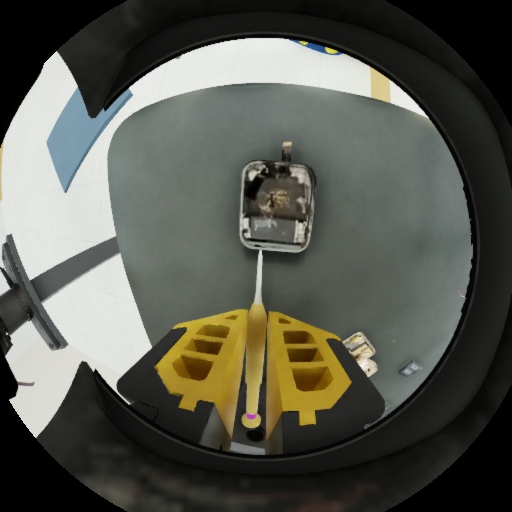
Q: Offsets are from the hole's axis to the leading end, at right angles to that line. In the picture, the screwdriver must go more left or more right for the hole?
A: More right
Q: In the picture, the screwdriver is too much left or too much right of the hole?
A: Too much left
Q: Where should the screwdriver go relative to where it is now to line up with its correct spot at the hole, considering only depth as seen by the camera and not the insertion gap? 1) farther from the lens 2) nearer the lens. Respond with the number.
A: 2
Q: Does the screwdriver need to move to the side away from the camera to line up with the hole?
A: No
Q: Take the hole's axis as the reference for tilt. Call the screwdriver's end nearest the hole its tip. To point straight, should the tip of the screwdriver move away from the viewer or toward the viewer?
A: away
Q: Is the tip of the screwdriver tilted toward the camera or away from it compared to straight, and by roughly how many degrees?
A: Toward the camera, 8.9°
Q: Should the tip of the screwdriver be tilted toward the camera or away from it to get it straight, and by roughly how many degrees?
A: Away from the camera, 8.9°
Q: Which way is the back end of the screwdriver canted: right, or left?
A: It's canted left.
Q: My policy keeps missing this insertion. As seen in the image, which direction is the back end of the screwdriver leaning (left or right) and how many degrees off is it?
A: Left, 6.6 degrees
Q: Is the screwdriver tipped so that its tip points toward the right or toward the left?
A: Its tip points toward the right.
